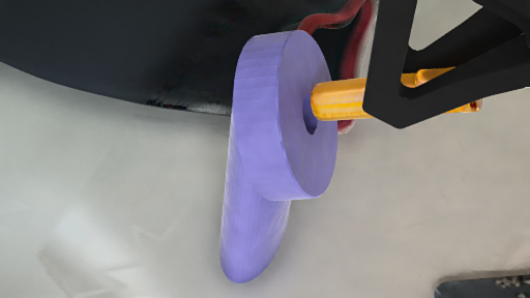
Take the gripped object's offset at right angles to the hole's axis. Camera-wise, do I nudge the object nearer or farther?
nearer
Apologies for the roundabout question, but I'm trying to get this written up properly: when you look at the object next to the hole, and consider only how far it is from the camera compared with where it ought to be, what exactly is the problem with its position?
It's too far from the camera
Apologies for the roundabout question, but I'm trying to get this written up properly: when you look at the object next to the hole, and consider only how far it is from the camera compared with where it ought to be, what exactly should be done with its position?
Move it closer to the camera
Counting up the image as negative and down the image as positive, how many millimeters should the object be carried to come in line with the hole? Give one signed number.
+3.5 mm
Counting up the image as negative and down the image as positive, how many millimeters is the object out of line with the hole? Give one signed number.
-3.5 mm
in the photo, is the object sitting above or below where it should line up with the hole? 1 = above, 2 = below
1
